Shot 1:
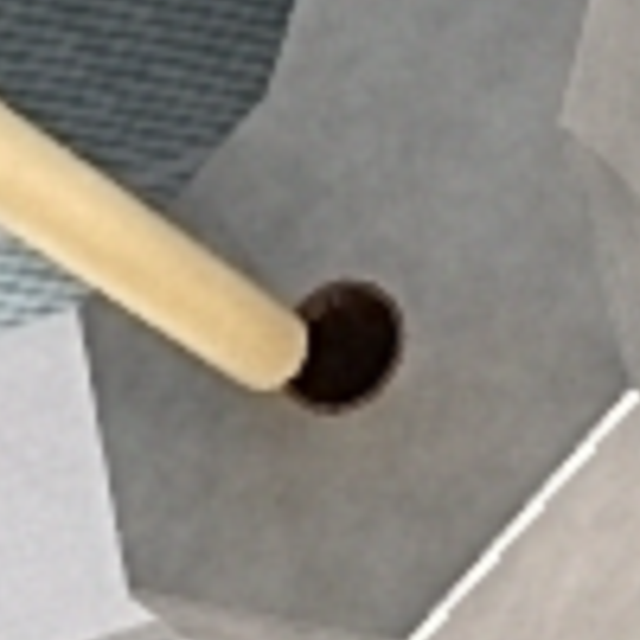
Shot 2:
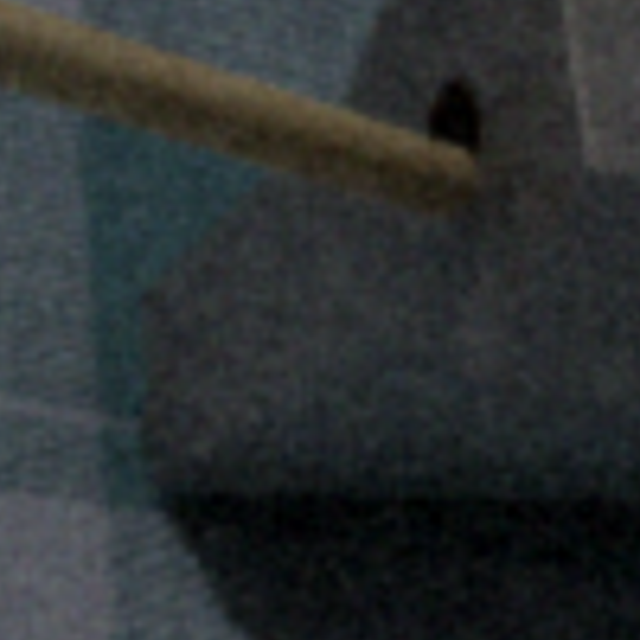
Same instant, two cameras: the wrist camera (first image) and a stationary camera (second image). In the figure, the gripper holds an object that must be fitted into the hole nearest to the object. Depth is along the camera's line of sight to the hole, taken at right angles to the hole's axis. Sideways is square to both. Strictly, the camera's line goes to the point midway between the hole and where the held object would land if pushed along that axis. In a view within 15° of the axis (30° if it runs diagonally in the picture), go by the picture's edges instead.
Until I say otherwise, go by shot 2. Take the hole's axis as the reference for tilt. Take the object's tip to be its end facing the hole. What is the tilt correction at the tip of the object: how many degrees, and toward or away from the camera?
3° toward the camera
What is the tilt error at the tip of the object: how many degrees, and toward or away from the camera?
3° away from the camera
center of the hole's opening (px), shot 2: (452, 135)
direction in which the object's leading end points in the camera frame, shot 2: [0.81, 0.26, 0.53]
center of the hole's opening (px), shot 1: (340, 346)
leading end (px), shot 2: (459, 187)
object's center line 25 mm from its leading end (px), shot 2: (121, 80)
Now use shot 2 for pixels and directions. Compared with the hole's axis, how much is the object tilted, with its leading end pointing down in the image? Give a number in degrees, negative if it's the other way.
11
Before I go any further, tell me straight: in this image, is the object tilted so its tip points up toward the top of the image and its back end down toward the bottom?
No
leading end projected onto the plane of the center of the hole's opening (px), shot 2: (465, 187)
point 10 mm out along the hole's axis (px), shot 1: (251, 271)
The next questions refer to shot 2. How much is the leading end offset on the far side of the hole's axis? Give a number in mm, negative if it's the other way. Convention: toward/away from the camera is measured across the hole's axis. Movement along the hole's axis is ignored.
-2.5
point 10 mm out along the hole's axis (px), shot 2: (317, 121)
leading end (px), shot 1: (267, 346)
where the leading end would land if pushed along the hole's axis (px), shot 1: (271, 350)
